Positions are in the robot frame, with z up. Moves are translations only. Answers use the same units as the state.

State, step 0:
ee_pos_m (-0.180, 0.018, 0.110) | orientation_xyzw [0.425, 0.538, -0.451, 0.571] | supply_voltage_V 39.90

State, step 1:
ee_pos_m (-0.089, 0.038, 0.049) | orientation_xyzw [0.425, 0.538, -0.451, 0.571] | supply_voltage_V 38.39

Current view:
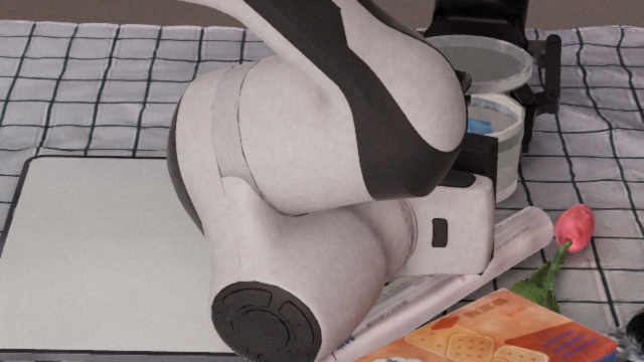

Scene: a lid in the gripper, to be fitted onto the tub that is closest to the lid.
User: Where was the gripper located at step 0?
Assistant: (-0.180, 0.018, 0.110)

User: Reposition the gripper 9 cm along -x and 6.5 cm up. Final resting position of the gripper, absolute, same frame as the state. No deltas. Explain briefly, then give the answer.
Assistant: Now at (-0.089, 0.038, 0.049)
Move by (-0.090, 0.000, 0.065)
x: -0.089 - 0.090 = -0.179
y: 0.038 + 0.000 = 0.038
z: 0.049 + 0.065 = 0.114
=> (-0.179, 0.038, 0.114)

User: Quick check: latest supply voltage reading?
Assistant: 38.39 V
